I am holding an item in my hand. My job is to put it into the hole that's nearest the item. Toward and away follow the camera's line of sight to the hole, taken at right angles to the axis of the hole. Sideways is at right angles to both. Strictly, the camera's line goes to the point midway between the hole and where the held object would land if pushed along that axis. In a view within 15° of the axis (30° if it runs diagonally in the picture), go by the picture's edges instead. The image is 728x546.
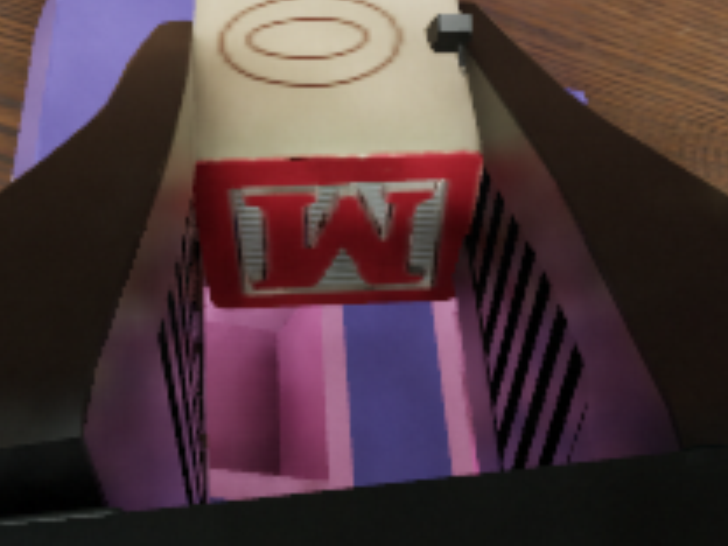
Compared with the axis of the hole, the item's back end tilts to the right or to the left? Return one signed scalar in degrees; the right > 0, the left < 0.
-21
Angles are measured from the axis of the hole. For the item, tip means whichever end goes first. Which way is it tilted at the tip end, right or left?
right
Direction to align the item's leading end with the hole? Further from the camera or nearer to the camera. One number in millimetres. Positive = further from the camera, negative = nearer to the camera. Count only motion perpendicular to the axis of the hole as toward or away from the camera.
-5
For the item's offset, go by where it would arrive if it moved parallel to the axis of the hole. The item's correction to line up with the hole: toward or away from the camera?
Toward
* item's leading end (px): [330, 203]
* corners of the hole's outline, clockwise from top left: [130, 252], [319, 285], [329, 481], [115, 458]
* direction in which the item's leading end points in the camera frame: [0.02, 0.65, 0.76]
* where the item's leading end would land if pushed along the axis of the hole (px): [228, 326]
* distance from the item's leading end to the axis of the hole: 6 mm
